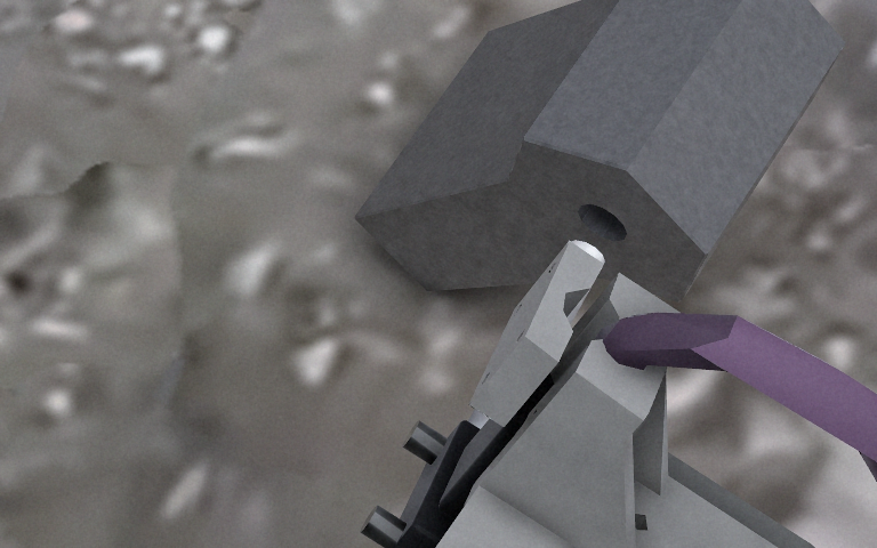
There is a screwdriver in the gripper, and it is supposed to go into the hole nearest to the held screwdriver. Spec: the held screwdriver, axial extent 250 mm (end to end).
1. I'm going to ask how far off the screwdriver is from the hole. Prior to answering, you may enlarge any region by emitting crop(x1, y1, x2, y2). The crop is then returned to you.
crop(530, 160, 650, 280)
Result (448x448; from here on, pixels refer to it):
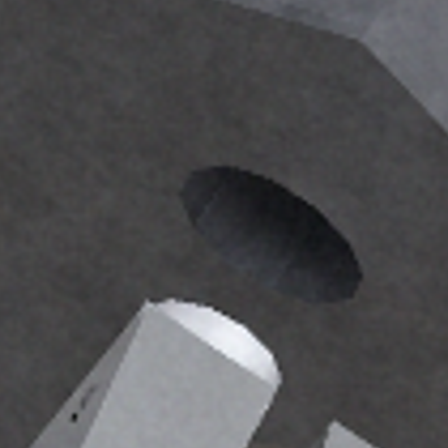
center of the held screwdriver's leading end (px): (208,353)
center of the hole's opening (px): (270,235)
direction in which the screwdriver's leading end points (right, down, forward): [0.45, -0.75, 0.49]
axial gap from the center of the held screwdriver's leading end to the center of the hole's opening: 8.5 mm
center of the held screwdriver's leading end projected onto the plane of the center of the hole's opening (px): (290,232)

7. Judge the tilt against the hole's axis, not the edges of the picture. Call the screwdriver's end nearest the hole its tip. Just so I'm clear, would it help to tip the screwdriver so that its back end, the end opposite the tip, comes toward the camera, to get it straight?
No

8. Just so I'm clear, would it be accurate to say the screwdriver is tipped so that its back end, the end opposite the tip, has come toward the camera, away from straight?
Yes

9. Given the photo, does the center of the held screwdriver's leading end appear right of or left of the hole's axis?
right

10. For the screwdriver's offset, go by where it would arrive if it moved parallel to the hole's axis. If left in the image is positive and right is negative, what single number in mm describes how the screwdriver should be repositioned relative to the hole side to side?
+0.8 mm

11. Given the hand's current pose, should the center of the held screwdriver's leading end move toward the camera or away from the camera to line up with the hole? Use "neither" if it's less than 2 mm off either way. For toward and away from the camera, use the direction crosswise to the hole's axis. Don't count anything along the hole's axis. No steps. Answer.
neither

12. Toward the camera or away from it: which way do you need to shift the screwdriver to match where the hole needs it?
Away
